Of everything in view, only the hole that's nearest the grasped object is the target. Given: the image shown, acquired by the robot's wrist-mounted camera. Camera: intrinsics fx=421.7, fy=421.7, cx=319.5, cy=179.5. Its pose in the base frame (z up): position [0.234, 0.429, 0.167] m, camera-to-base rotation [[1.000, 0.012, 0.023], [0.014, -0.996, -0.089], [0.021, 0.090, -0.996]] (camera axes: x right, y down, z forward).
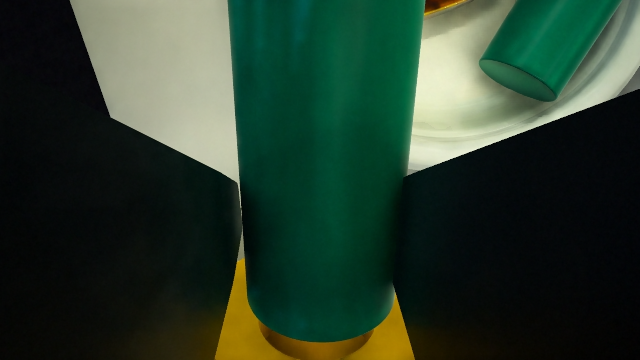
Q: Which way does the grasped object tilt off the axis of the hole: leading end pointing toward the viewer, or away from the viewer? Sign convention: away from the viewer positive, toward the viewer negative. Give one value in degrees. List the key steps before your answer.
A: If it were straight, the grasped object would be seen about 49° from end-on
It's seen about 52° from end-on
Its rear end leans 52 - 49 = 3° away from the viewer, so its leading end points toward the viewer
Answer: -3

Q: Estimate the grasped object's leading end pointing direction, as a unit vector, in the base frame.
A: [0.01, -0.95, -0.31]

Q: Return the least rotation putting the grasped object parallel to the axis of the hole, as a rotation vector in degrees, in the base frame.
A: [3, 0, 0]

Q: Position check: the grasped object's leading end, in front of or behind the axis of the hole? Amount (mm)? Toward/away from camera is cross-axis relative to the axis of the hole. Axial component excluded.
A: in front, 20.9 mm

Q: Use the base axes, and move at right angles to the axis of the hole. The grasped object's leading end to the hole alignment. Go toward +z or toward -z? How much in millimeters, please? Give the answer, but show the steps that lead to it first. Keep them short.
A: Move to the right ≈ -0.8 mm, along [1.00, -0.01, 0.03]
Move away from the viewer ≈ 20.9 mm, along [0.03, 0.37, -0.93]
z: -0.8 × 0.03 + 20.9 × -0.93 = -19.5 mm
Answer: -z, 19.5 mm

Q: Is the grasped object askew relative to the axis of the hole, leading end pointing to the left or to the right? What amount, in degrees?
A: 0 degrees

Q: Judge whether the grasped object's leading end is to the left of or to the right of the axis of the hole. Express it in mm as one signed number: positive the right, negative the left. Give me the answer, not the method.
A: 0.8
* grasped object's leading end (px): [320, 289]
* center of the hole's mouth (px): [317, 312]
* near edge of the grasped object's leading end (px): [319, 344]
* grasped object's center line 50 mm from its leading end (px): [325, 26]
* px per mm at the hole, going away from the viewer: 2.7
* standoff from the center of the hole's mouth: 26.3 mm
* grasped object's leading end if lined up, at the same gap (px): [318, 231]
